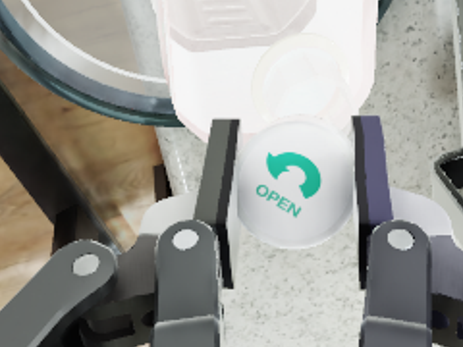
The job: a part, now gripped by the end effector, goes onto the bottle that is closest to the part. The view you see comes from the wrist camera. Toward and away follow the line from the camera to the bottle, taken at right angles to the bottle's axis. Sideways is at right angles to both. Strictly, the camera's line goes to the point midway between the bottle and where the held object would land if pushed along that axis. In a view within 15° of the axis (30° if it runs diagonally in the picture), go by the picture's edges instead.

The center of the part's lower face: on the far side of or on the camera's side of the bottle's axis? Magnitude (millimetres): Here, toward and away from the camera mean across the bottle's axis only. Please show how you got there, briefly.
Leading end at [300, 174], bottle at [315, 116]
Gap along the axis ≈ 16.7 mm
Pushed straight on, it lands at [287, 142]
Its miss has a component of 11.9 px away from the camera
Scale that way ≈ 3.0 px/mm
Offset = 11.9 / 3.0 = 4.0 mm
So: Far side, 4.0 mm
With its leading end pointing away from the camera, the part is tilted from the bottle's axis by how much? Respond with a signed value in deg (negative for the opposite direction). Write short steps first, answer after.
Leading end at [300, 174]
20 mm back along its center line: [297, 183]
If it were straight, that would be at [318, 219]
The difference has a component of 34.1 px towards the camera
At about 3.44 px/mm, that's 34.1 / 3.44 = 9.9 mm
Its back end leans asin(9.9 / 20) = 30° that way, so its leading end points away from the camera
So: +30
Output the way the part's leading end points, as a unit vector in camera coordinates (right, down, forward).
[0.07, 0.09, 0.99]
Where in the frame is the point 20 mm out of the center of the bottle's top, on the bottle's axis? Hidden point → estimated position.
[334, 151]
